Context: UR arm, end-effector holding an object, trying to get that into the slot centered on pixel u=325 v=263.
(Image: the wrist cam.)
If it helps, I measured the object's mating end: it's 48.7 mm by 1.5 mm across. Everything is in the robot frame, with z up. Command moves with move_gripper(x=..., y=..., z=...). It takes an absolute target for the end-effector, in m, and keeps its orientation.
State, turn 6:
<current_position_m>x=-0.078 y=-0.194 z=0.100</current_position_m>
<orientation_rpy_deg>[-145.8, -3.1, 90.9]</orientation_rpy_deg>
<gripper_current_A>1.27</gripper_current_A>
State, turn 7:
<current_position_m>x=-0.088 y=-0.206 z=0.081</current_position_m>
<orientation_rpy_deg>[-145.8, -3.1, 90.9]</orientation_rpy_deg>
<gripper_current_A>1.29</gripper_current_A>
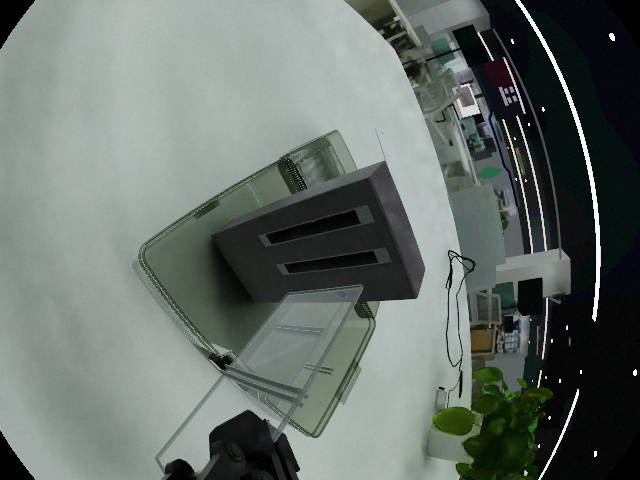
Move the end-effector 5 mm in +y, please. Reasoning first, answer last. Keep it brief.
Now at x=-0.088 y=-0.206 z=0.081
Move by x=0.000 y=0.005 z=0.000
x: -0.088 + 0.000 = -0.088
y: -0.206 + 0.005 = -0.201
z: 0.081 + 0.000 = 0.081
So: move_gripper(x=-0.088, y=-0.201, z=0.081)
